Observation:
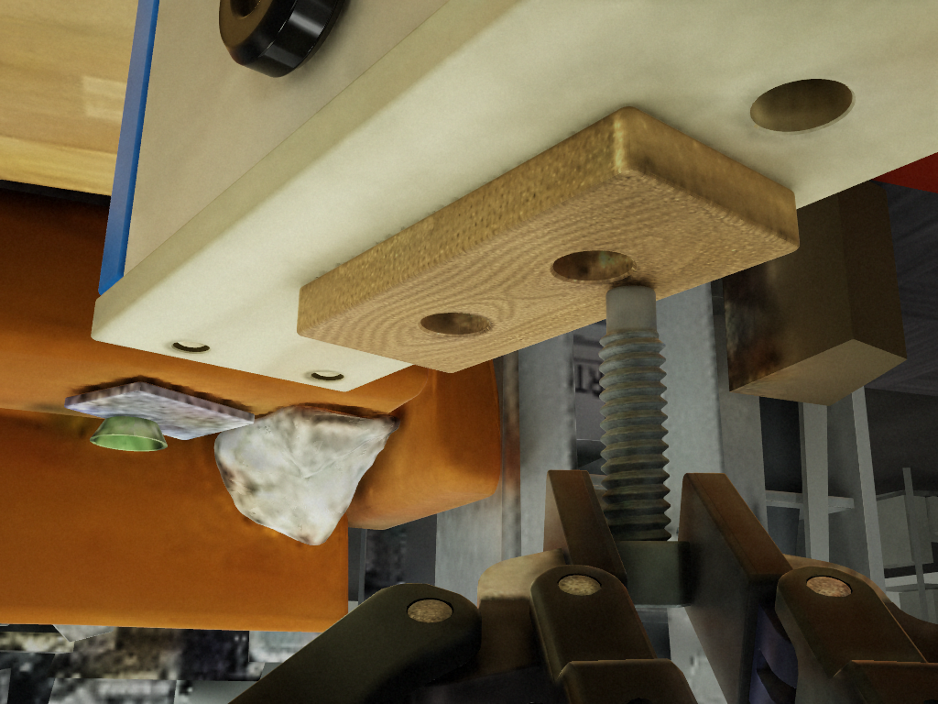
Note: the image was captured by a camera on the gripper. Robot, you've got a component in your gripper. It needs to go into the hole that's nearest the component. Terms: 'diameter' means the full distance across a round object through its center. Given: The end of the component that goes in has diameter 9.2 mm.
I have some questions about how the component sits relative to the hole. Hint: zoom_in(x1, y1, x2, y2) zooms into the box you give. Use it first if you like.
zoom_in(470, 230, 740, 500)
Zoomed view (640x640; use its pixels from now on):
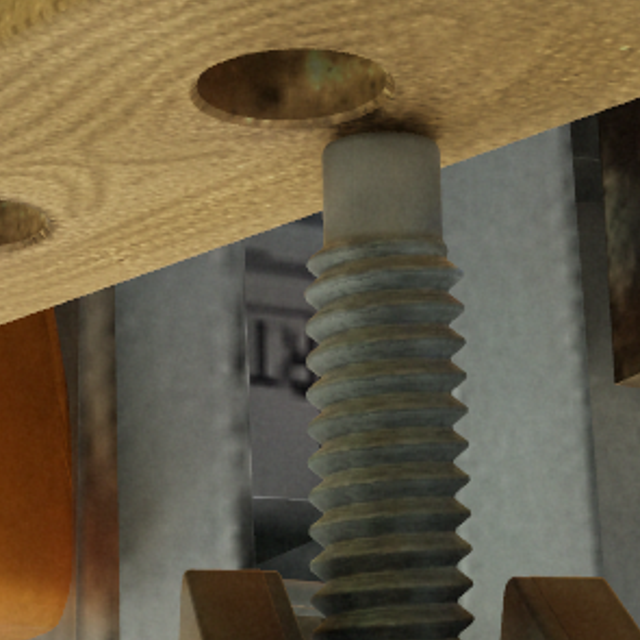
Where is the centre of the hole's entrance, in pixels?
(291, 90)
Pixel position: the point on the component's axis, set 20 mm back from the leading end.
(387, 419)
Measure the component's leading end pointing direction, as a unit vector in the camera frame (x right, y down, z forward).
[0.01, -0.98, 0.19]
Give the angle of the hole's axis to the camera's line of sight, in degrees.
66.9
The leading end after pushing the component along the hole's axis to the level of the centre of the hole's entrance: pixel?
(380, 134)
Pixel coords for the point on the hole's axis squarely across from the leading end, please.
(292, 100)
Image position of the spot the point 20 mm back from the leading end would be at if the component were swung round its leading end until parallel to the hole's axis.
(391, 411)
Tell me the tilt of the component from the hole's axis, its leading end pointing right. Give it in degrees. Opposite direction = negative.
0.8
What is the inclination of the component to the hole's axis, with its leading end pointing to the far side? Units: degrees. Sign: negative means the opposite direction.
-7.4
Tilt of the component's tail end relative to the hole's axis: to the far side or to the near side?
Far side
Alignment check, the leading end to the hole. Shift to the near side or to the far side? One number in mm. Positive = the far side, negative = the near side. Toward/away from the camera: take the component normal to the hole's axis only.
-8.9
